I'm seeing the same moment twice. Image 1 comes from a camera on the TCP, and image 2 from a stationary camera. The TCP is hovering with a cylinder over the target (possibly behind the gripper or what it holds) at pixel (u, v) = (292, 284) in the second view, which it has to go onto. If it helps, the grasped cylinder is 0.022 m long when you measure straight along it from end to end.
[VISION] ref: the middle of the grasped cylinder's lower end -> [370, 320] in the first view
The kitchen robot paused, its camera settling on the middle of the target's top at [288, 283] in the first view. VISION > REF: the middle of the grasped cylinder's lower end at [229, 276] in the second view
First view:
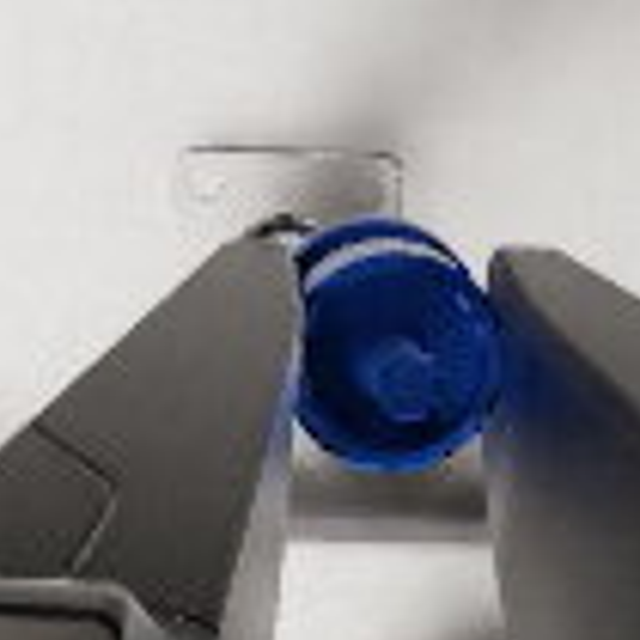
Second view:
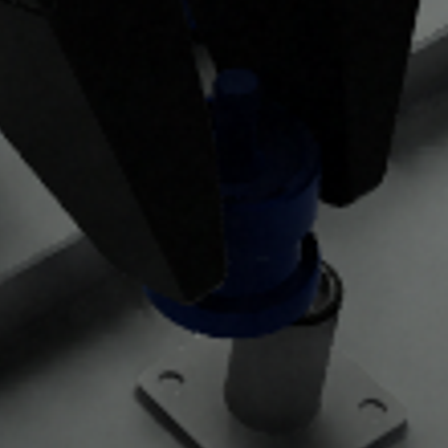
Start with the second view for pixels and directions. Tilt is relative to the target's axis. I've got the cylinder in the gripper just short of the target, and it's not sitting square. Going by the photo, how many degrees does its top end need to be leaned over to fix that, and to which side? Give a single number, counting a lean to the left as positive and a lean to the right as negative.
-5°
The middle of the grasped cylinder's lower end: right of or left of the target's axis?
Left
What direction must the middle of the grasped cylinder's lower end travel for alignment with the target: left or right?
Right
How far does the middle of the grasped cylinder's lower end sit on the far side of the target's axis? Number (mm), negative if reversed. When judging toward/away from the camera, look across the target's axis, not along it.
-2.9
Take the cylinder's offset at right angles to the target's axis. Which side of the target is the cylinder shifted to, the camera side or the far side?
The camera side, 2.9 mm.
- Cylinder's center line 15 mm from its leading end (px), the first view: [395, 364]
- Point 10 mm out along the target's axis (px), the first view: [291, 296]
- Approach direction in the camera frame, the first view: [0.02, 0.08, 1.00]
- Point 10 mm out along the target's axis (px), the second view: [308, 203]
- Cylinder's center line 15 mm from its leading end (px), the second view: [234, 146]
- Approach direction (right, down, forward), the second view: [0.04, 0.73, 0.68]
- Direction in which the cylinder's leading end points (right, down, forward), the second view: [0.11, 0.75, 0.65]
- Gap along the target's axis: 2.6 mm
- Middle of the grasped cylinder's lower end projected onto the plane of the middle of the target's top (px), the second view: [225, 297]
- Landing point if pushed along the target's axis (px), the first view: [368, 316]
